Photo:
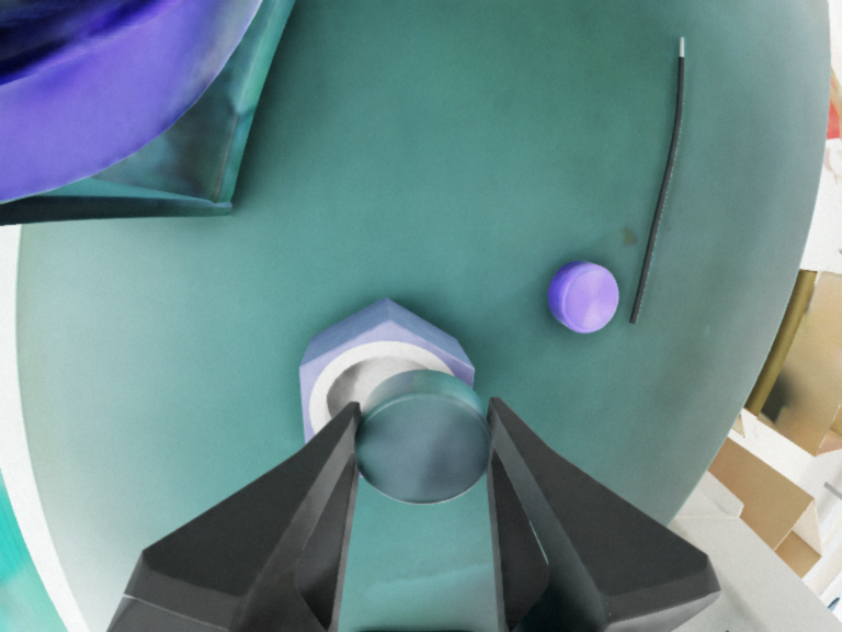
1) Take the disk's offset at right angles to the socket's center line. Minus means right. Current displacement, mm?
-10 mm
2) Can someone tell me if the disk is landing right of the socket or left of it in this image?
It's landing right of it.
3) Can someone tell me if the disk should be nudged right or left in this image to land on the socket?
It should be nudged left.
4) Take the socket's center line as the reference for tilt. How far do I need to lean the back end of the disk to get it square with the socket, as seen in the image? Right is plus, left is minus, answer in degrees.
7°
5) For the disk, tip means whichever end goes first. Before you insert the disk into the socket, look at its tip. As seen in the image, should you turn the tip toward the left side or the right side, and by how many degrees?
The left side, 7 degrees
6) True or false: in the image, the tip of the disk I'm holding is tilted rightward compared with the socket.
True
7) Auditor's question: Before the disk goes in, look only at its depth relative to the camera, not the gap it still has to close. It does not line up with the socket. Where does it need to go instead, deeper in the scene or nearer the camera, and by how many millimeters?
Nearer the camera, 3 mm
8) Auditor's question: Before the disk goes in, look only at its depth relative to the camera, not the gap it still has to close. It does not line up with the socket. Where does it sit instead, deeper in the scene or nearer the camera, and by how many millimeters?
Deeper in the scene, 3 mm
